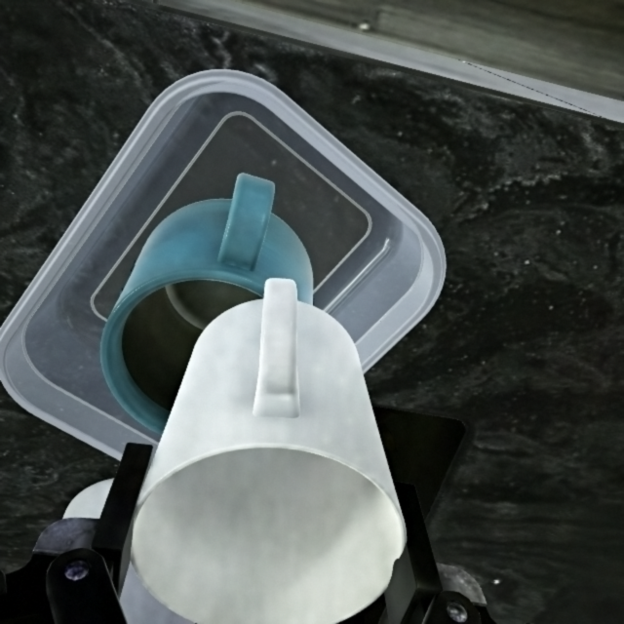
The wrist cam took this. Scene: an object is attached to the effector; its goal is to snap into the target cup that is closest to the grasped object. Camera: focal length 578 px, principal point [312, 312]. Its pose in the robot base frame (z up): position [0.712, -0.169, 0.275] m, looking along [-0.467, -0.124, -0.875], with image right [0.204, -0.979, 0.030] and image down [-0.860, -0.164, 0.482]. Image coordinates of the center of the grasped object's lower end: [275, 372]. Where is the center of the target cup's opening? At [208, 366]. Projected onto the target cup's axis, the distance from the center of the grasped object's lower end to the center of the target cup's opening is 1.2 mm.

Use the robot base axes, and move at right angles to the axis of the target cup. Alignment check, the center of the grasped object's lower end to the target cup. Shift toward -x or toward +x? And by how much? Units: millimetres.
-x, 2.9 mm
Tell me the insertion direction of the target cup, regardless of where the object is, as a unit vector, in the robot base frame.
[0.00, 0.00, -1.00]
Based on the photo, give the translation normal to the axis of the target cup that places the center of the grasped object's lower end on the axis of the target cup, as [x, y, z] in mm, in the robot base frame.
[-2.9, 26.0, 0.0]
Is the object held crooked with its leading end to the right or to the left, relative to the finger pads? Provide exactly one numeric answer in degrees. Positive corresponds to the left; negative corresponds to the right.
0
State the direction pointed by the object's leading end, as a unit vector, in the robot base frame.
[-0.01, 0.00, -1.00]
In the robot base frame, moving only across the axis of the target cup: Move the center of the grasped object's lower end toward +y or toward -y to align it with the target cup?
+y
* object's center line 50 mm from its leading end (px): [272, 463]
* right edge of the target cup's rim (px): [304, 378]
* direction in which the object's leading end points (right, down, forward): [-0.03, -0.47, 0.88]
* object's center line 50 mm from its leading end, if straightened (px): [271, 464]
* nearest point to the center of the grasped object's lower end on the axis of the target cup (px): [207, 368]
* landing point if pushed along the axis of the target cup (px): [275, 370]
